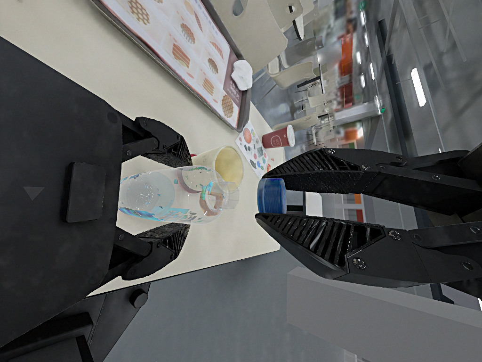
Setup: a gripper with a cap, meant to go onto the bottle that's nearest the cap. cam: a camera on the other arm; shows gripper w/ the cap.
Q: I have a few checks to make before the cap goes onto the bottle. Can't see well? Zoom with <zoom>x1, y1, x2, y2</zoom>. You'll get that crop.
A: <zoom>220, 140, 320, 240</zoom>
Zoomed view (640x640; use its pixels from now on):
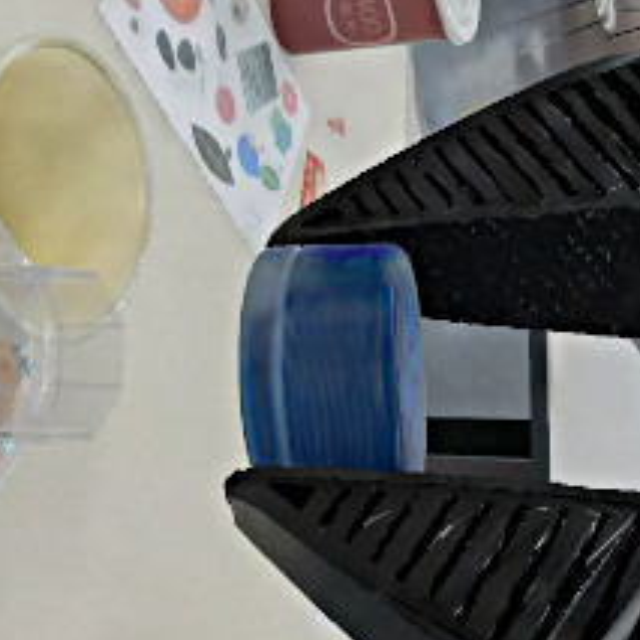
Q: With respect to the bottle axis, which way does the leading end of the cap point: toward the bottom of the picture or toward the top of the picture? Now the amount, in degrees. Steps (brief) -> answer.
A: Leading end at (273,374)
10 mm back along its center line: (355,373)
If it were straight, that would be at (350,376)
The difference has a component of 2.4 px toward the top of the picture
At about 8.58 px/mm, that's 2.4 / 8.58 = 0.3 mm
Its tail end leans asin(0.3 / 10) = 2° that way, so its leading end points toward the bottom of the picture
Answer: down, 2°
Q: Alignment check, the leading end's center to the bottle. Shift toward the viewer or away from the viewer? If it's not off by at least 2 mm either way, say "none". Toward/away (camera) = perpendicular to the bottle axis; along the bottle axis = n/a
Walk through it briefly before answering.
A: Leading end at (273,374), bottle at (73,354)
Gap along the axis ≈ 29.1 mm
Pushed straight on, it lands at (87,371)
Its miss has a component of 14.2 px away from the viewer
Scale that way ≈ 4.48 px/mm
Offset = 14.2 / 4.48 = 3.2 mm
Answer: toward
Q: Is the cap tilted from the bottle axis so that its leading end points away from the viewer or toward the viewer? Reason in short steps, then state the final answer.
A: If it were straight, the cap would be seen about 63° from end-on
It's seen about 76° from end-on
Its tail end leans 76 - 63 = 13° away from the viewer, so its leading end points toward the viewer
Answer: toward
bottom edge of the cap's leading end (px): (277,505)
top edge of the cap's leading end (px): (269,248)
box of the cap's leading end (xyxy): [236, 248, 302, 505]
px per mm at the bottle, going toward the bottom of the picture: 7.3
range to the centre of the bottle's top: 13.1 cm
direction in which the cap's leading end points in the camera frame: [-0.92, 0.06, 0.38]
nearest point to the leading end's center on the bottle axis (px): (261,355)
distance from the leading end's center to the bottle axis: 3.9 mm
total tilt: 13°
